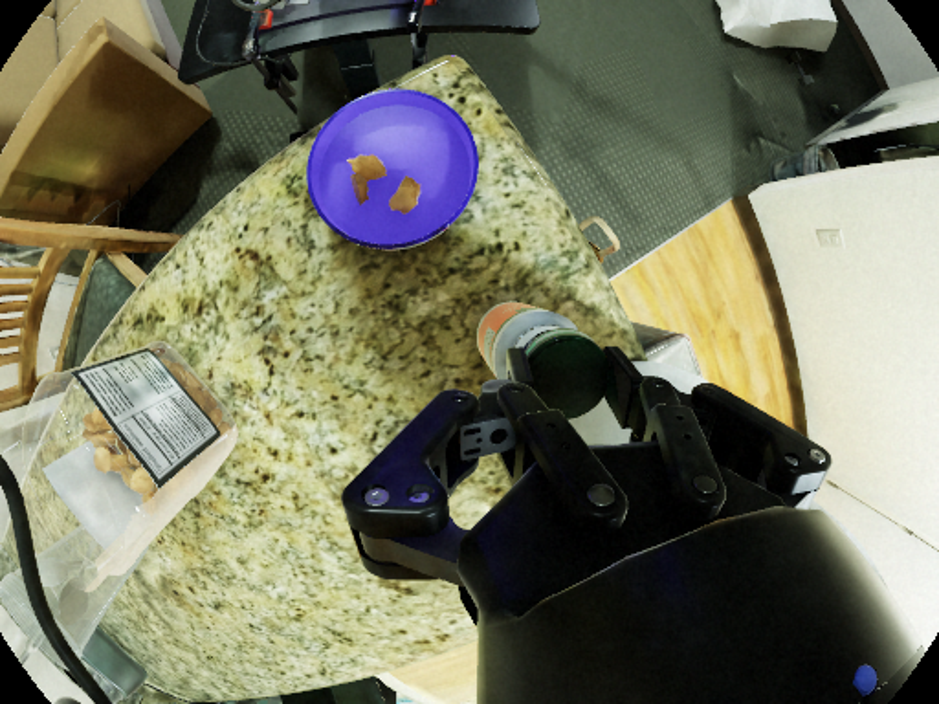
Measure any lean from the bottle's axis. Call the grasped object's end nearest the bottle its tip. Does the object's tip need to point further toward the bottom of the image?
Yes

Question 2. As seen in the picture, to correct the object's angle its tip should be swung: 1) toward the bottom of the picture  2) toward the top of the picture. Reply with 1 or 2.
1

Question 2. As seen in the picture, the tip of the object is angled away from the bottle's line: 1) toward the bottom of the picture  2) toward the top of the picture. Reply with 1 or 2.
2

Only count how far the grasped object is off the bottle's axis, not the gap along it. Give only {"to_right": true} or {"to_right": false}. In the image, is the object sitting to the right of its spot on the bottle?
{"to_right": true}

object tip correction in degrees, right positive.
-7.7
